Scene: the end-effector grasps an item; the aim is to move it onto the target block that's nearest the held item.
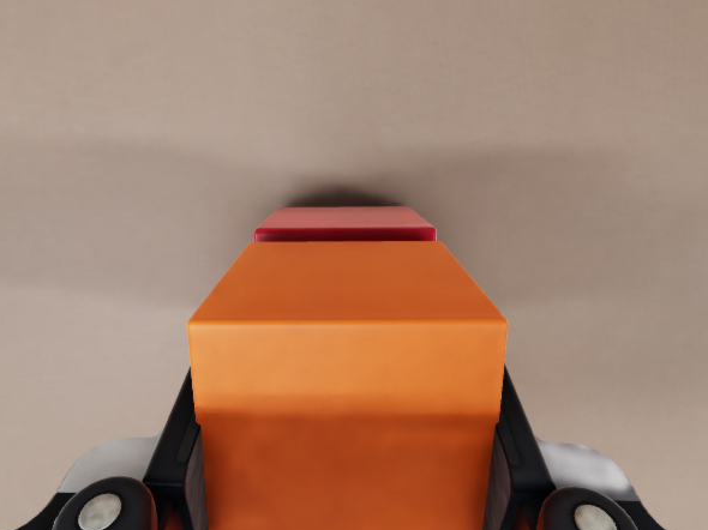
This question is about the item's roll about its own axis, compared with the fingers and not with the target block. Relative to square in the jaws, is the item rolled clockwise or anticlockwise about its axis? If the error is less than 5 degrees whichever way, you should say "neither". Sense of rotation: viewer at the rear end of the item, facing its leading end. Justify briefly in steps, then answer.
Across its leading end, its midline runs from (253, 330) to (437, 329)
Square in the fingers, that would run from (253, 328) to (437, 331)
So it's rolled about 1° anticlockwise
Answer: neither
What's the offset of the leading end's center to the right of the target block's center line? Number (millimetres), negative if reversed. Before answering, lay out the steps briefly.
Leading end at (345, 329), target block at (345, 315)
Gap along the axis ≈ 2.7 mm
Pushed straight on, it lands at (345, 326)
Its miss has a component of 0.8 px to the left
Scale that way ≈ 3.68 px/mm
Offset = 0.8 / 3.68 = 0.2 mm
Answer: -0.2
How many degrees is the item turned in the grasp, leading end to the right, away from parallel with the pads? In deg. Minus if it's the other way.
-1
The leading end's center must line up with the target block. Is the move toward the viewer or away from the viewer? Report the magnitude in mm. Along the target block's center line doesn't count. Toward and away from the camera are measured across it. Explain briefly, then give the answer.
Leading end at (345, 329), target block at (345, 315)
Gap along the axis ≈ 2.7 mm
Pushed straight on, it lands at (345, 326)
Its miss has a component of 10.3 px away from the viewer
Scale that way ≈ 3.48 px/mm
Offset = 10.3 / 3.48 = 3.0 mm
Answer: 3.0 mm toward
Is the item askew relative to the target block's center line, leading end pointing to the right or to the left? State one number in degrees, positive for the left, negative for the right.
-1
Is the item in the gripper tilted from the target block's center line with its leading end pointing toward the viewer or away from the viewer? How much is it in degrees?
3 degrees toward
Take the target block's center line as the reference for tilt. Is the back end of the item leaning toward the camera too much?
No
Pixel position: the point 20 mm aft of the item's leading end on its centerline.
(346, 368)
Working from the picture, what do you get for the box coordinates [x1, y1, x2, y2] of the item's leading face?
[248, 240, 442, 410]
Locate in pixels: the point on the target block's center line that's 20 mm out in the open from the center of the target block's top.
(347, 346)
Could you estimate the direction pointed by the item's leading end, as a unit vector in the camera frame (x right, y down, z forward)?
[0.00, -0.26, 0.97]
